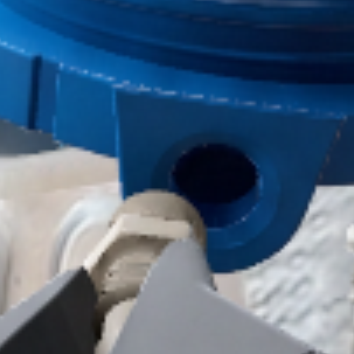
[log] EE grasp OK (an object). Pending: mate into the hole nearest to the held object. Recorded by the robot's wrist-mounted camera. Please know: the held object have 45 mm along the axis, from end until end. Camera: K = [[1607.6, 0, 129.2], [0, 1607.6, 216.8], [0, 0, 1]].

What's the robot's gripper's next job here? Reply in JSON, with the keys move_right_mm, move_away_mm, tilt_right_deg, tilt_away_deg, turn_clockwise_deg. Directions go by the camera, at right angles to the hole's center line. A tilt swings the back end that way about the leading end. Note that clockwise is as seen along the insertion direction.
{"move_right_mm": 7.6, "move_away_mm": 3.2, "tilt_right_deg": 2, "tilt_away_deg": 4, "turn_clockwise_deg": 0}
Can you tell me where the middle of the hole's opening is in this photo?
(214, 191)
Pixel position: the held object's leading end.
(157, 235)
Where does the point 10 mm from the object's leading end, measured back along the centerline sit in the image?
(151, 265)
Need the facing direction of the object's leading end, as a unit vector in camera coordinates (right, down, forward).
[0.10, -0.36, 0.93]
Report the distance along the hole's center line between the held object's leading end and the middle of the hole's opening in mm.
22.5 mm
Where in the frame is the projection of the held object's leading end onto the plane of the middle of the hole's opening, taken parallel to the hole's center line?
(164, 168)
